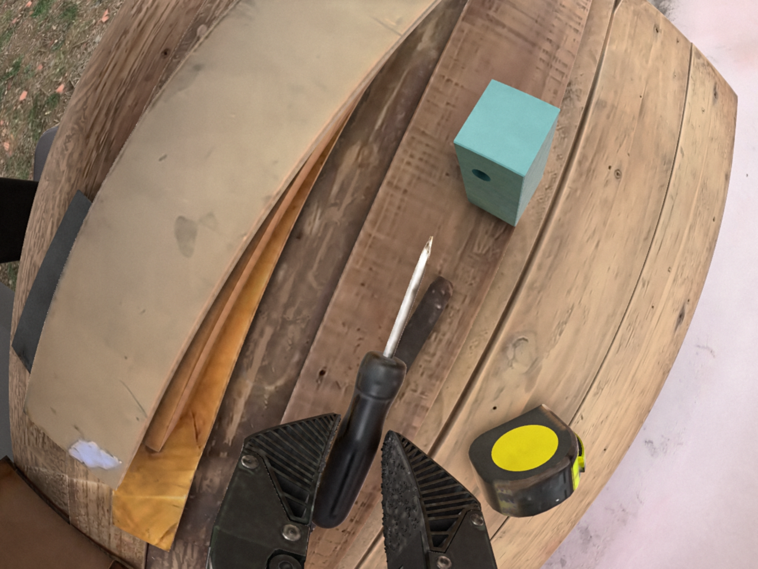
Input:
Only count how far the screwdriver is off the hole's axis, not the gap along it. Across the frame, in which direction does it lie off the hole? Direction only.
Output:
left
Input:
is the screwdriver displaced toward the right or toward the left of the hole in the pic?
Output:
toward the left
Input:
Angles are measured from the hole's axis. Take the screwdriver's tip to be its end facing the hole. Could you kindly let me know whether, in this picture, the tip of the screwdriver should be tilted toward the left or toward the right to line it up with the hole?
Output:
The tip should be tilted toward the right.
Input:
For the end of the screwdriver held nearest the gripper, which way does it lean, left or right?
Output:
right
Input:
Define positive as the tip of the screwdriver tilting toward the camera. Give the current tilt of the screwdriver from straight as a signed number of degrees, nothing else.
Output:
-3
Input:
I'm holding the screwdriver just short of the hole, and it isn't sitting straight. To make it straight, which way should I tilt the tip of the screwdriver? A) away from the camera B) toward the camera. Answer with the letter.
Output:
B
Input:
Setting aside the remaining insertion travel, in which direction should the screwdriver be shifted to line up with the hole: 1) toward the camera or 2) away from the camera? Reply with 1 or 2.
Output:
2
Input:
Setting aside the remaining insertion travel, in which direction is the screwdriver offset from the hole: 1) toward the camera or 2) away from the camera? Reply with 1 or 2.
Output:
1
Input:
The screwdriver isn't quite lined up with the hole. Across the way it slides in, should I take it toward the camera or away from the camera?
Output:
away
